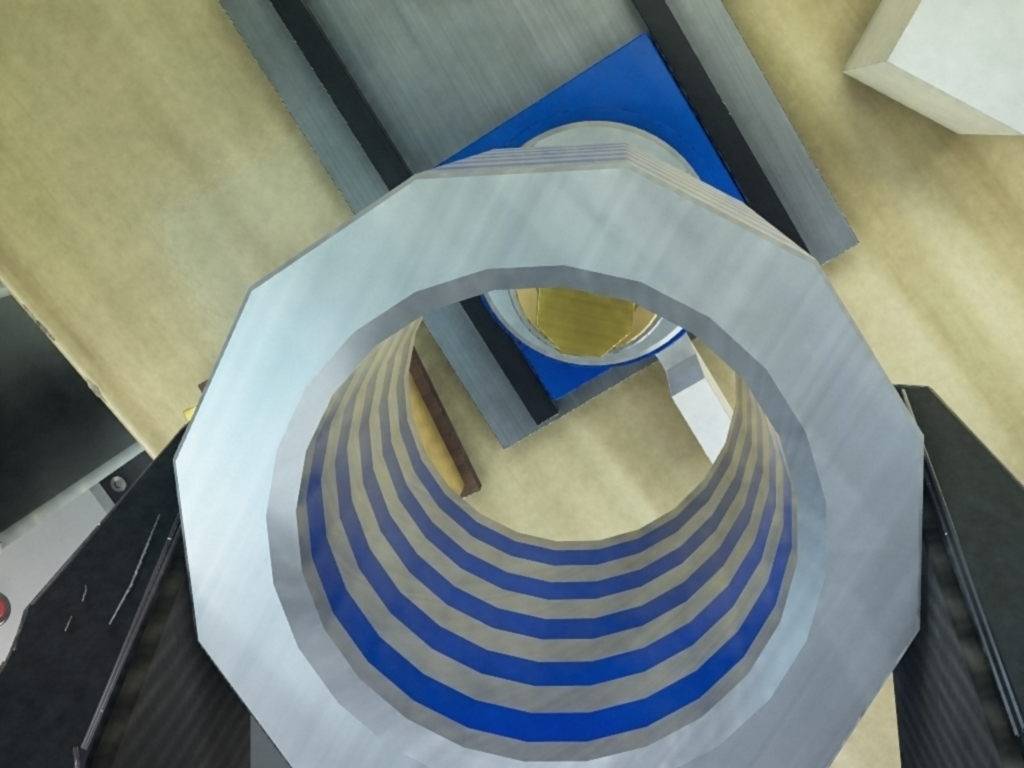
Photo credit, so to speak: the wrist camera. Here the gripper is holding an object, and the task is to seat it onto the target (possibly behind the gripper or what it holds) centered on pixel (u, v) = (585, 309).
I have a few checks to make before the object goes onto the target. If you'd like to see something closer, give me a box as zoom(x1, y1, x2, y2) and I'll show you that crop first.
zoom(250, 0, 870, 620)
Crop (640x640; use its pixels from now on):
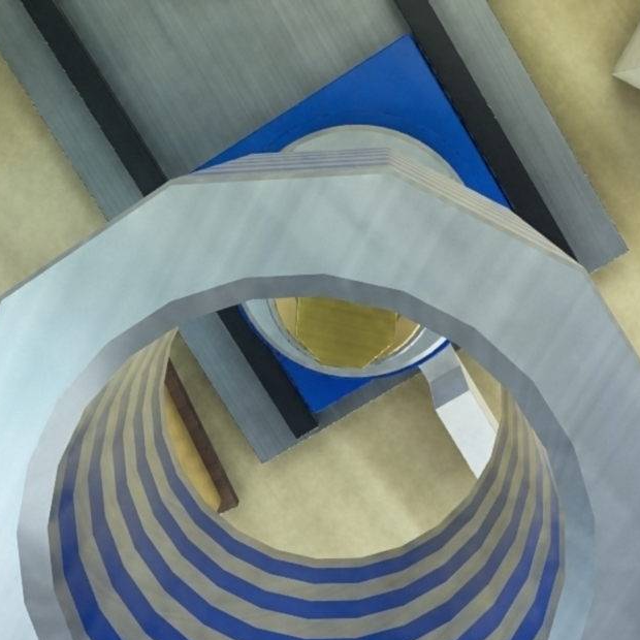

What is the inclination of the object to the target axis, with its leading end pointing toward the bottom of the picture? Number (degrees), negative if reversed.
-0.7

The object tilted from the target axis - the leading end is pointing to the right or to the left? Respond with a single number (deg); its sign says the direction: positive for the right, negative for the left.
0.6

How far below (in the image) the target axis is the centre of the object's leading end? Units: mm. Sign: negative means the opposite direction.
3.8

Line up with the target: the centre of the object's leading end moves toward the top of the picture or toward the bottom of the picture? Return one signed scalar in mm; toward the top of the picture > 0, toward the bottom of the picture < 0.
3.8

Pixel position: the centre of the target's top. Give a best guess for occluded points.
(346, 319)

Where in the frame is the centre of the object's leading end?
(331, 396)

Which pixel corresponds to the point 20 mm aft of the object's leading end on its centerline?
(320, 453)

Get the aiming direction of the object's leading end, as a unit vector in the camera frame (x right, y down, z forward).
[0.09, -0.23, 0.97]

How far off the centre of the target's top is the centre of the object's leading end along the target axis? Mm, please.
Unclear when looking along the axis: probably 11 to 26 mm. A side view would help.

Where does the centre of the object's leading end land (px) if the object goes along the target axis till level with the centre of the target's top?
(337, 352)
